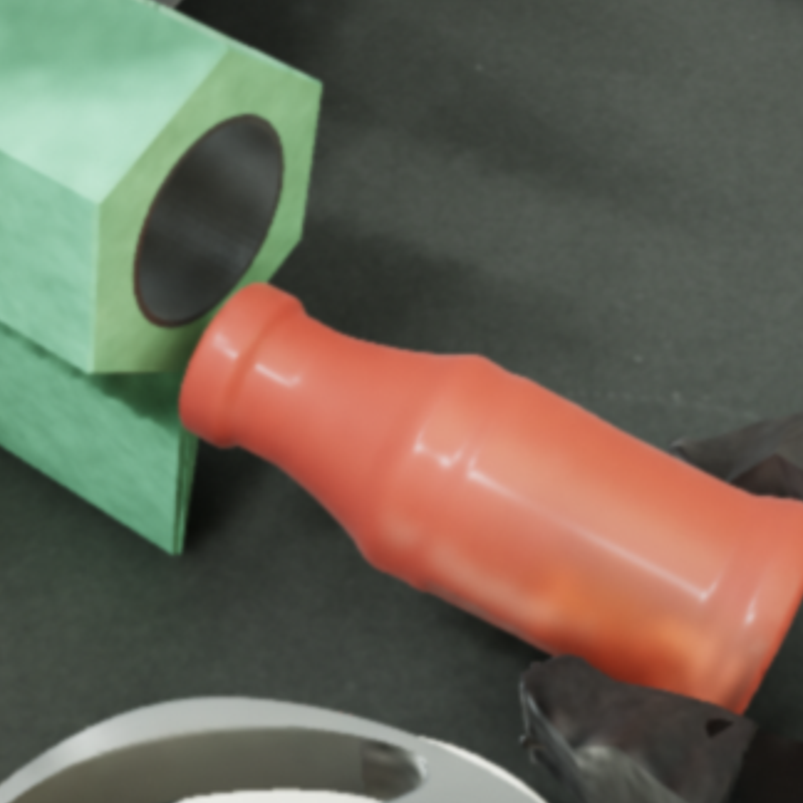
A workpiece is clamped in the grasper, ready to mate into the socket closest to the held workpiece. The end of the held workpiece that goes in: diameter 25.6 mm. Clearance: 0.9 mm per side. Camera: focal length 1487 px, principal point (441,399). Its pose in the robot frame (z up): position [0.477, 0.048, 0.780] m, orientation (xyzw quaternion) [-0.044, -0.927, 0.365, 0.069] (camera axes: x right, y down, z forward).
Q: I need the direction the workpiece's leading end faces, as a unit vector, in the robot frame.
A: [0.82, -0.57, 0.09]
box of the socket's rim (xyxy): [139, 123, 278, 320]
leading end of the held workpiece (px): (220,353)
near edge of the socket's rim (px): (163,191)
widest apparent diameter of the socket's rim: 216 px
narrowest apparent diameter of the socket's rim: 109 px
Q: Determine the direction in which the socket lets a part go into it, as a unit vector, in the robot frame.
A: [0.75, -0.66, 0.00]
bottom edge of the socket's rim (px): (159,317)
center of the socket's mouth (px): (212,223)
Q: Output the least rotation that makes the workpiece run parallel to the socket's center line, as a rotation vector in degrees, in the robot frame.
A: [3, 4, -7]
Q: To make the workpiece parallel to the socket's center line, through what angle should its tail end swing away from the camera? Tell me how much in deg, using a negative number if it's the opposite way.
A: -8
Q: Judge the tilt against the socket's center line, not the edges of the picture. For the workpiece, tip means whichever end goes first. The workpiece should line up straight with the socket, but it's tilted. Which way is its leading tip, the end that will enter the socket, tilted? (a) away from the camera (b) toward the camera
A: b
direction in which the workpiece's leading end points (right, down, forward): [-0.88, -0.45, 0.19]
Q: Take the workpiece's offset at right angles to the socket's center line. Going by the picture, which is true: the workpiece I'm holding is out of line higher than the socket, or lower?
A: lower
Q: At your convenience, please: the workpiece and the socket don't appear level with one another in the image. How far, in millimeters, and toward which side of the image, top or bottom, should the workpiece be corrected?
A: Toward the top, 14 mm
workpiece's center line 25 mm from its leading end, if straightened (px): (381,445)
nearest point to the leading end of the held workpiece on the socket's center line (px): (266,252)
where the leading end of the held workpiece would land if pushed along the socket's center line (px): (167,323)
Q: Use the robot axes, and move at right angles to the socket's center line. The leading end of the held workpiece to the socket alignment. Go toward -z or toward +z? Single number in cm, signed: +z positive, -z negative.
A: 1.1
